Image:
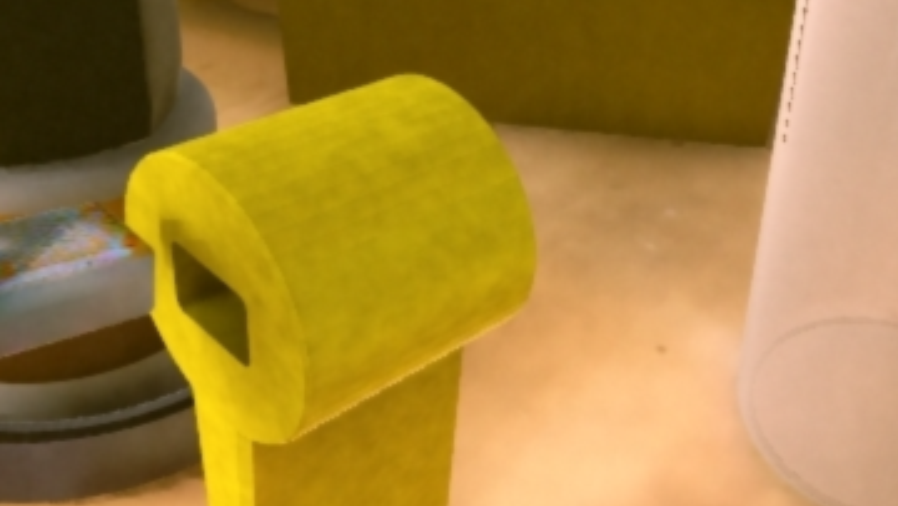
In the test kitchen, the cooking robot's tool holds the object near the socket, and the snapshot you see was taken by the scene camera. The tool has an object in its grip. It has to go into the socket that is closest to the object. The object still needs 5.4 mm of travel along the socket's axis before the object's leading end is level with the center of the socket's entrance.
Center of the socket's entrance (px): (210, 303)
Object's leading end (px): (130, 255)
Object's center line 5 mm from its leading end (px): (82, 267)
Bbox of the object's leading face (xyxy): [101, 196, 160, 315]
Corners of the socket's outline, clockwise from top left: (170, 236), (246, 301), (250, 371), (177, 306)
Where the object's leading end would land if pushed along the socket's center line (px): (177, 237)
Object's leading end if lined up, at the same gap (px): (163, 323)
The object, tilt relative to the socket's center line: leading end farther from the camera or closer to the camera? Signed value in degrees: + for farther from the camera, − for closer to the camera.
2
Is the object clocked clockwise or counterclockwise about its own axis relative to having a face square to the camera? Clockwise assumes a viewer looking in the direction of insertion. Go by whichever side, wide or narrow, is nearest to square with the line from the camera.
Clockwise
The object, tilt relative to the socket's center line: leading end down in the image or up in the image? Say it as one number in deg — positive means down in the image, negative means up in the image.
7
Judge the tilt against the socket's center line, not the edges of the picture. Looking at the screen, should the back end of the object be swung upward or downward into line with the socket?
downward
